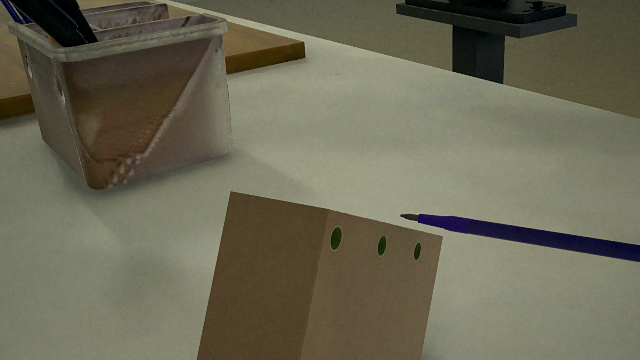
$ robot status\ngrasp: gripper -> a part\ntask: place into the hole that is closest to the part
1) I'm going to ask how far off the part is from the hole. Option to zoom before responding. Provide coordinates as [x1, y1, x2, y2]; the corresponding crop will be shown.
[330, 140, 480, 290]
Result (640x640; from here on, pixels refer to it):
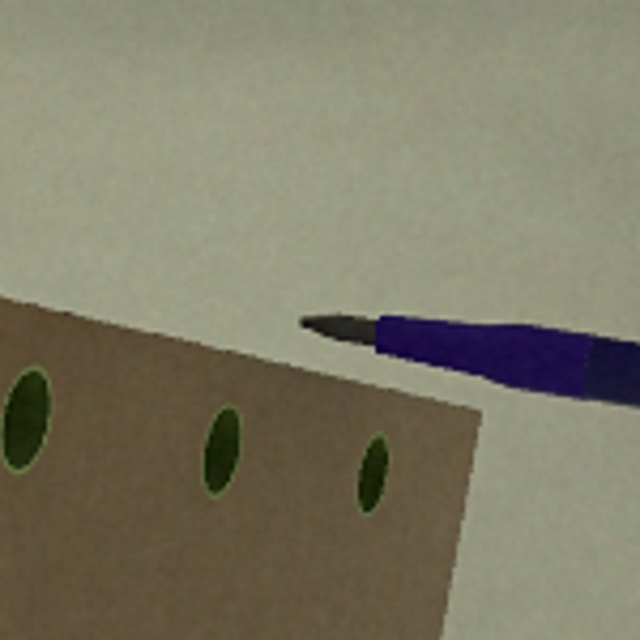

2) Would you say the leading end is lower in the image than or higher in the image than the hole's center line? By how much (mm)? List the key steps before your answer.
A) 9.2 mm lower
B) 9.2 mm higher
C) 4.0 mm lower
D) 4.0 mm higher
Leading end at [301, 321], hole at [222, 450]
Gap along the axis ≈ 3.4 mm
Pushed straight in, it lands at [254, 313]
Its miss has a component of 141.2 px up in the image
Scale that way ≈ 15.34 px/mm
Offset = 141.2 / 15.34 = 9.2 mm
=> B

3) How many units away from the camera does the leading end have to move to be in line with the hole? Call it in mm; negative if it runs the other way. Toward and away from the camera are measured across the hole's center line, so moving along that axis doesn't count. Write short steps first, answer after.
Leading end at [301, 321], hole at [222, 450]
Gap along the axis ≈ 3.4 mm
Pushed straight in, it lands at [254, 313]
Its miss has a component of 6.5 px away from the camera
Scale that way ≈ 5.92 px/mm
Offset = 6.5 / 5.92 = 1.1 mm
=> -1.1
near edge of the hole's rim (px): [205, 448]
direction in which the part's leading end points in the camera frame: [-0.87, -0.13, 0.47]
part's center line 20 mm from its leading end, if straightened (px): [600, 374]
